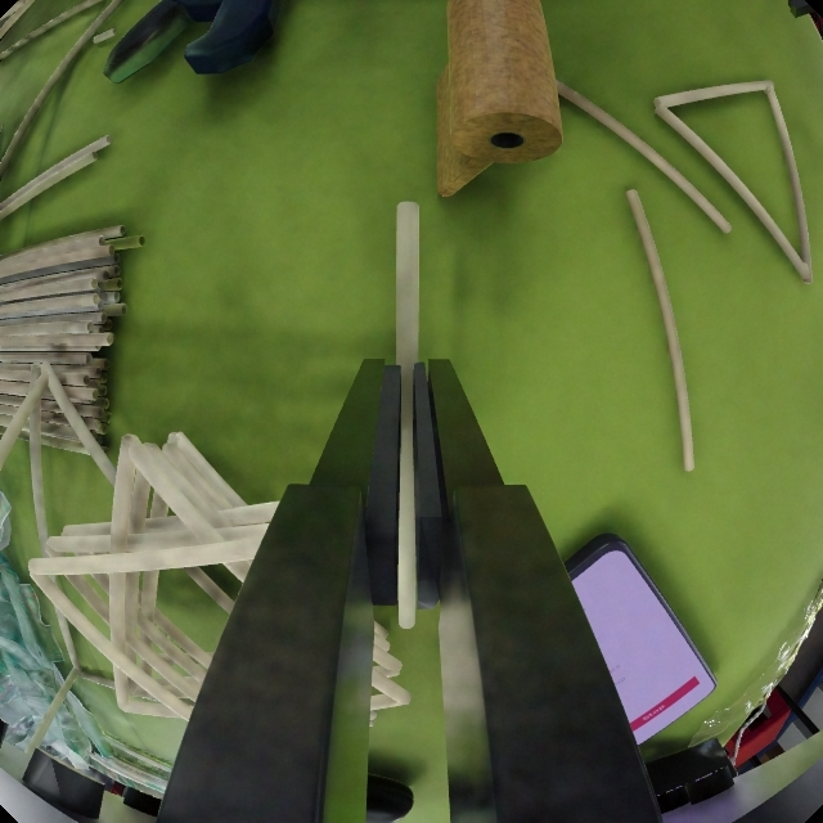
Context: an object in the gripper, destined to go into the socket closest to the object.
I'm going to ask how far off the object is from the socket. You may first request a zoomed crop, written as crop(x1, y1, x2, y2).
crop(270, 0, 650, 380)
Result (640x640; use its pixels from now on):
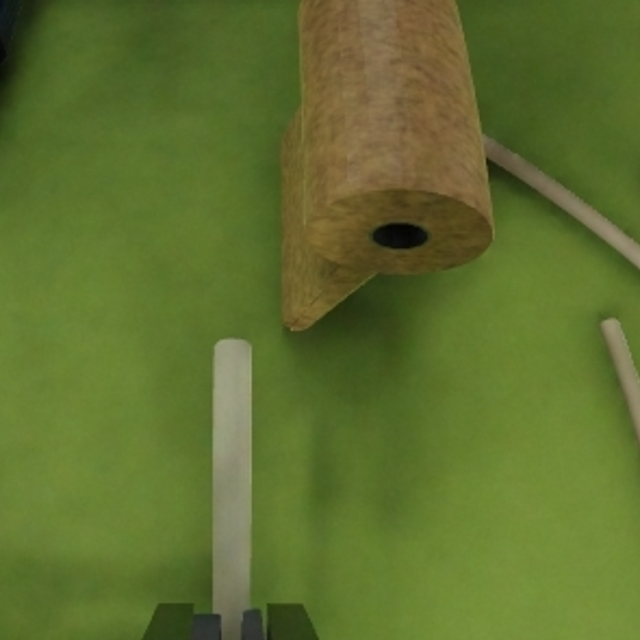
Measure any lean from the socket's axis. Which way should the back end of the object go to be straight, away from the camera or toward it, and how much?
Toward the camera, 4.6 degrees.
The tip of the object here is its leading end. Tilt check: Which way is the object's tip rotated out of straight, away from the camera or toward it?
The tip is rotated 4.6° toward the camera.
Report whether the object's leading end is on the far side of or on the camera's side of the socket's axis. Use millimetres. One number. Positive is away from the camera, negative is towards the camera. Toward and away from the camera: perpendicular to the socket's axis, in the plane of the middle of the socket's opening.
-4.1
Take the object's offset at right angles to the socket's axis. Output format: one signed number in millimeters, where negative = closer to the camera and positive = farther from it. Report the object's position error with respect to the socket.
-4.1
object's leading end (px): [232, 342]
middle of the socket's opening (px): [399, 236]
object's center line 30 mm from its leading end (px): [231, 599]
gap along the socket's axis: 16.8 mm
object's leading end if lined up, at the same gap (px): [405, 355]
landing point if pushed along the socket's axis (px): [235, 219]
